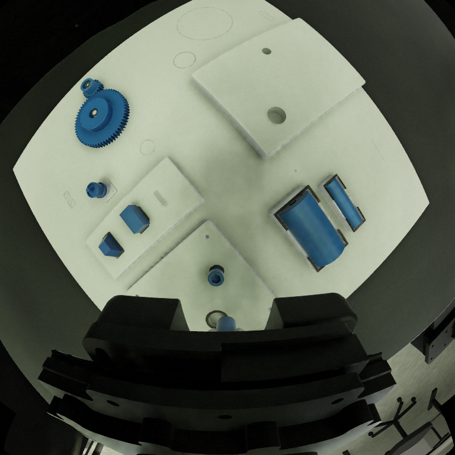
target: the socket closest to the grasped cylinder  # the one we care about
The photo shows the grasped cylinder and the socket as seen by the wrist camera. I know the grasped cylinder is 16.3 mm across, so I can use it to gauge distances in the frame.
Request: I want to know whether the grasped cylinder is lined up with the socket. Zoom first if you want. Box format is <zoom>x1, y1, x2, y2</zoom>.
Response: <zoom>180, 250, 280, 350</zoom>
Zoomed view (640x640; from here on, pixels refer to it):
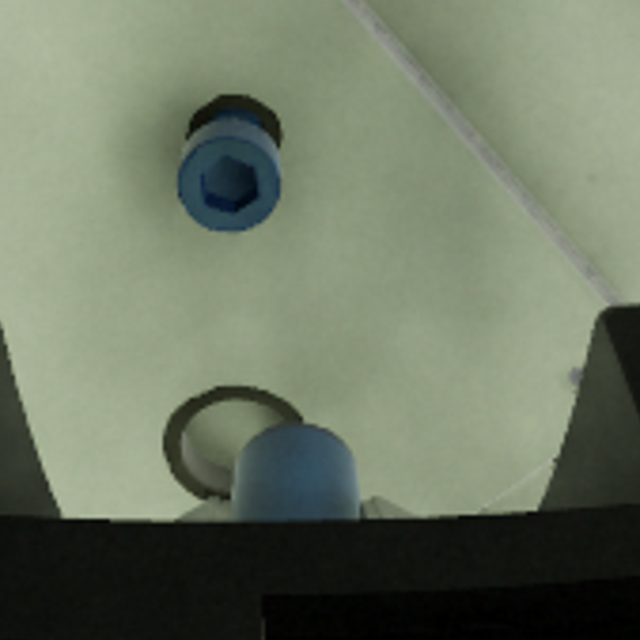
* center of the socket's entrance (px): (238, 448)
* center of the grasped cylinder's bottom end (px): (296, 475)
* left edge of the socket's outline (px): (180, 446)
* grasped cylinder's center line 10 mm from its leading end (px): (296, 509)
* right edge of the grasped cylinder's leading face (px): (357, 475)
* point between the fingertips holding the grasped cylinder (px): (290, 527)
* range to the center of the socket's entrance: 21.1 cm
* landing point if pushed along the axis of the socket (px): (294, 401)
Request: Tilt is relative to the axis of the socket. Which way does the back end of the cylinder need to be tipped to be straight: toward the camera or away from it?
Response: The back end needs to be tipped away from the camera.
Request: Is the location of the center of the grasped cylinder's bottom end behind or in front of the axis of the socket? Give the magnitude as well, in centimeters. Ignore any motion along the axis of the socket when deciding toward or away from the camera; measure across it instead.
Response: in front, 0.9 cm
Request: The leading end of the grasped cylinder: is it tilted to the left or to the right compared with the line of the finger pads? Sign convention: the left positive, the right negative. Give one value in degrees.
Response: 0
